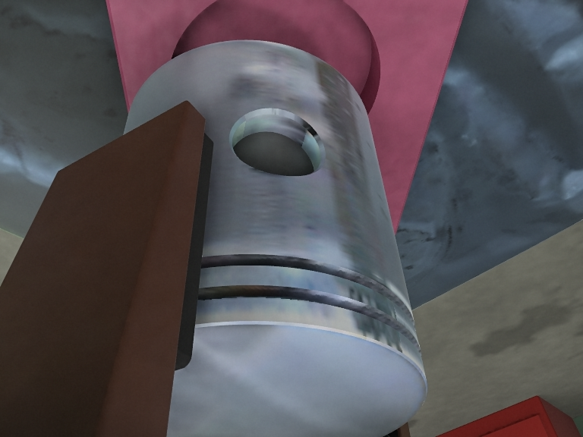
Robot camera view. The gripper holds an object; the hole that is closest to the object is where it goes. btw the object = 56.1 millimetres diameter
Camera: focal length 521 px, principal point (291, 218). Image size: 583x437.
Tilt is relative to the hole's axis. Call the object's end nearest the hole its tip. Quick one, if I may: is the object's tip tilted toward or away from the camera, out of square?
Toward

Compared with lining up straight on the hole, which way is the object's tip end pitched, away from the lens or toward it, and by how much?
Toward the lens, 1.9°

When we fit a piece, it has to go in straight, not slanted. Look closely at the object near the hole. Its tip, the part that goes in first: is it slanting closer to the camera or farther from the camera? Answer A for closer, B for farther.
A

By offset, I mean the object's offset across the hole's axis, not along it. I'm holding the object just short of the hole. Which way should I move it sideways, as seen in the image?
Right.

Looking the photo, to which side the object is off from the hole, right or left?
Left

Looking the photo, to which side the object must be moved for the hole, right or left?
Right

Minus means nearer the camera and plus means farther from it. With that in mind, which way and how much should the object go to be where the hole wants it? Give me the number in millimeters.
+2 mm

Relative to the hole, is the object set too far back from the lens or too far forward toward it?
Too far forward toward the lens, 2 mm.

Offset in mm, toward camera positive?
2 mm

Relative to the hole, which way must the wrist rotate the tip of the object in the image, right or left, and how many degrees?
Left, 5.1 degrees

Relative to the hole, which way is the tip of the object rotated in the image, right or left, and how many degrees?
Right, 5.1 degrees
